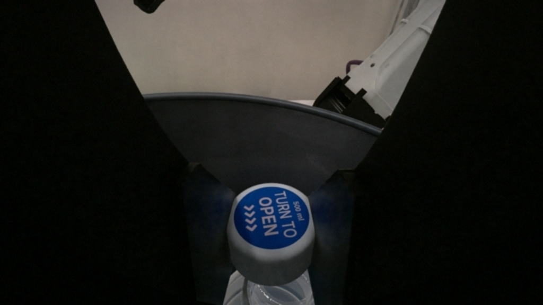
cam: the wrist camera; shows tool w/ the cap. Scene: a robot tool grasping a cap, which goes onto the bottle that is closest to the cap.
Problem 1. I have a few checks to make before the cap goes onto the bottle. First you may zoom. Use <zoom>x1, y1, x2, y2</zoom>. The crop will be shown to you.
<zoom>210, 155, 360, 305</zoom>
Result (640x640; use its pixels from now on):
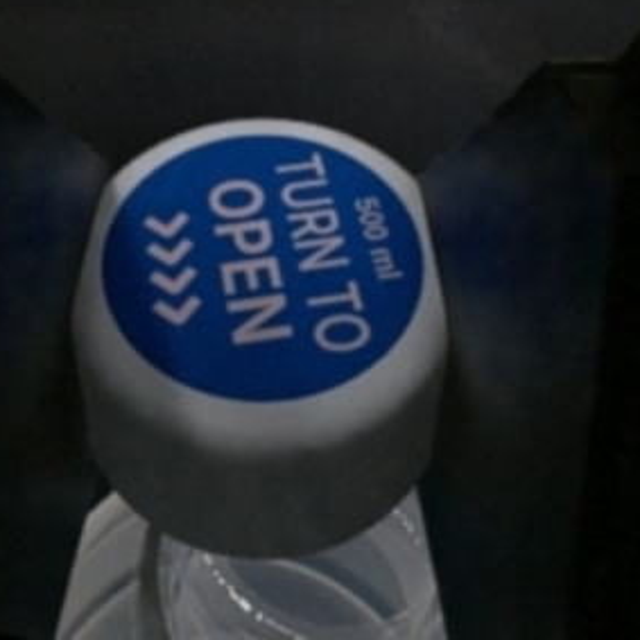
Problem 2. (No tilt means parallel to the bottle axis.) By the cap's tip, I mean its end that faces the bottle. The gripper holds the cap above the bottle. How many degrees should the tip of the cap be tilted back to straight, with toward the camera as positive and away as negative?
+2°
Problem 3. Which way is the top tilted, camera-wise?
Toward the camera.
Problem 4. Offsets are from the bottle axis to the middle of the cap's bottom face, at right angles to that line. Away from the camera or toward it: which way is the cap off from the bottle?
away
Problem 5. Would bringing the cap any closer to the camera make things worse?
No
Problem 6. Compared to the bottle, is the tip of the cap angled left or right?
Right.
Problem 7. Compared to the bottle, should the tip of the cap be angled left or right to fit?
Left.
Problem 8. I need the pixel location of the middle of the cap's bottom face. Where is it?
x=263, y=371
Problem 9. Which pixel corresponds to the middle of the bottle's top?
x=332, y=483
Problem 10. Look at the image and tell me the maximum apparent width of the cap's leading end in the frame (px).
365 px
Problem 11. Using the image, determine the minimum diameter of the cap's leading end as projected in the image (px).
333 px
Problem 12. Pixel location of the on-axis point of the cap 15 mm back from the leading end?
x=262, y=264
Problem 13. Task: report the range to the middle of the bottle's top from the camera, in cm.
9.7 cm
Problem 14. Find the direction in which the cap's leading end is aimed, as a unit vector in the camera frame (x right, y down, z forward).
[0.00, 0.78, 0.63]
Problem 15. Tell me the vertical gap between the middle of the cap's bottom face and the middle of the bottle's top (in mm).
4.5 mm
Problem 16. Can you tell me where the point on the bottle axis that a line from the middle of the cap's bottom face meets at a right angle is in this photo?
x=339, y=456
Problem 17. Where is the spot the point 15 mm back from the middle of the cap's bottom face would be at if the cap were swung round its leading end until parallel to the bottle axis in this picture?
x=280, y=264
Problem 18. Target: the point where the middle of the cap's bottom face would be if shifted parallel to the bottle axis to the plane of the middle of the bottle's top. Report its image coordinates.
x=258, y=399
